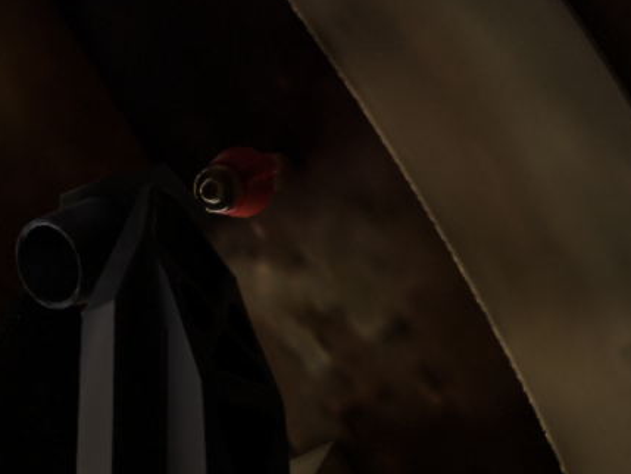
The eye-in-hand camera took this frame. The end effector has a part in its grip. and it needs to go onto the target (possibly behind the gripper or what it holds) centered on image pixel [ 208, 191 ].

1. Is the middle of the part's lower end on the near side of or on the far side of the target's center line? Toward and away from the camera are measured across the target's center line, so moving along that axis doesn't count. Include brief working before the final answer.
Leading end at [155, 227], target at [208, 191]
Gap along the axis ≈ 33.4 mm
Pushed straight on, it lands at [221, 203]
Its miss has a component of 9.0 px to the near side
Scale that way ≈ 3.95 px/mm
Offset = 9.0 / 3.95 = 2.3 mm
Final answer: Near side
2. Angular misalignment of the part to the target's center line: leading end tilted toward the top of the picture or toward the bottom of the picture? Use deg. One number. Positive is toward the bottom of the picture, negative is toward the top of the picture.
0
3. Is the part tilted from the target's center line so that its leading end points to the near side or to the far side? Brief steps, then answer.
Leading end at [155, 227]
30 mm back along its center line: [47, 264]
If it were straight, that would be at [65, 258]
The difference has a component of 19.8 px to the far side
At about 5.13 px/mm, that's 19.8 / 5.13 = 3.9 mm
Its tail end leans asin(3.9 / 30) = 7° that way, so its leading end points to the near side
Final answer: Near side
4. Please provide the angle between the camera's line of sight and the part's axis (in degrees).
36
